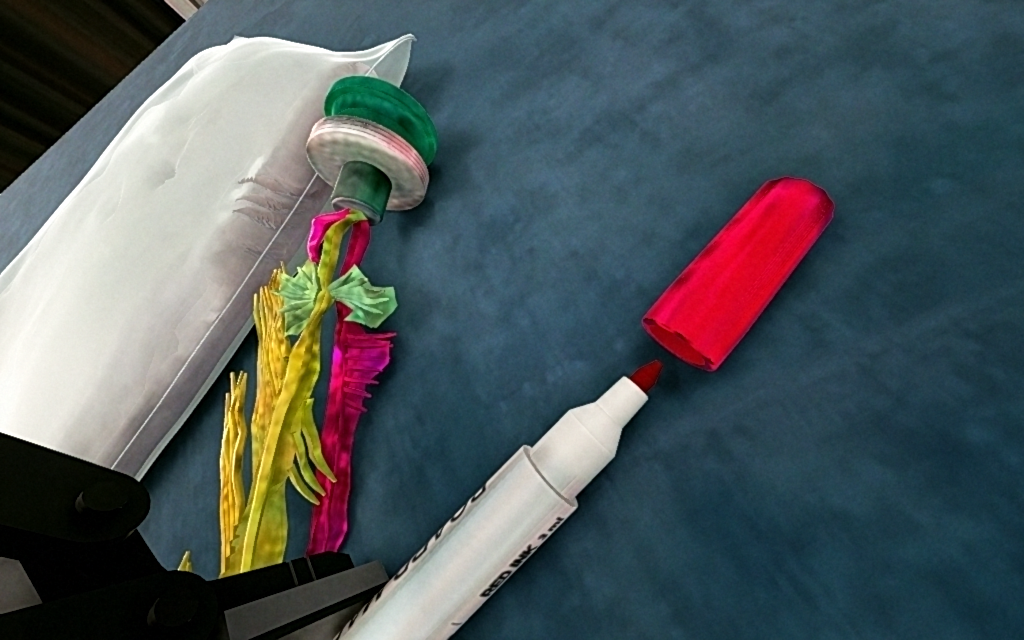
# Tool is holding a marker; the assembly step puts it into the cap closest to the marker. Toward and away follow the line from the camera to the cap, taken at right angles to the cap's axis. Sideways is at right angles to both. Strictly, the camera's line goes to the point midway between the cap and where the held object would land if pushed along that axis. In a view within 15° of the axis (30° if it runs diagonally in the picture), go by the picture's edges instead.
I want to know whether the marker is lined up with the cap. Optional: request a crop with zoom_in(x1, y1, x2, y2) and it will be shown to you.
zoom_in(600, 300, 820, 520)
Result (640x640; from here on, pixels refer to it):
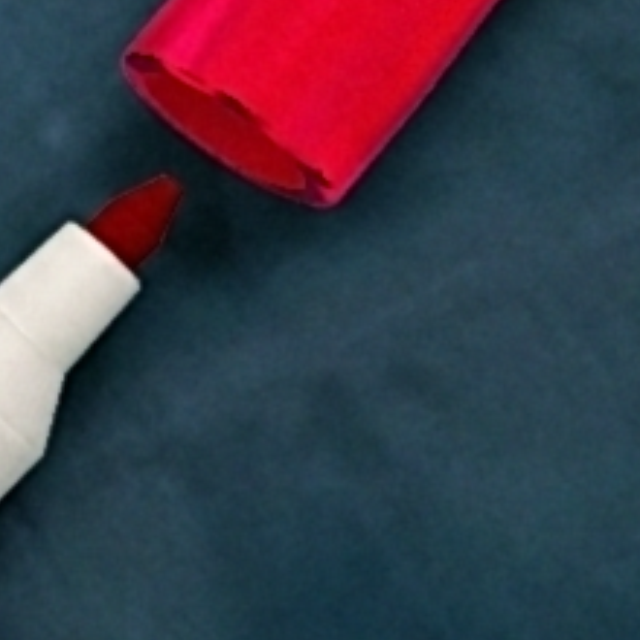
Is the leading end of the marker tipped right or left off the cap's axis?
right
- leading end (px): (174, 182)
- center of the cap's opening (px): (221, 130)
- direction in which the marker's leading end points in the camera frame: [0.70, -0.71, 0.01]
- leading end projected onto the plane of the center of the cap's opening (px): (219, 128)
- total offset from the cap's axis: 0.2 mm
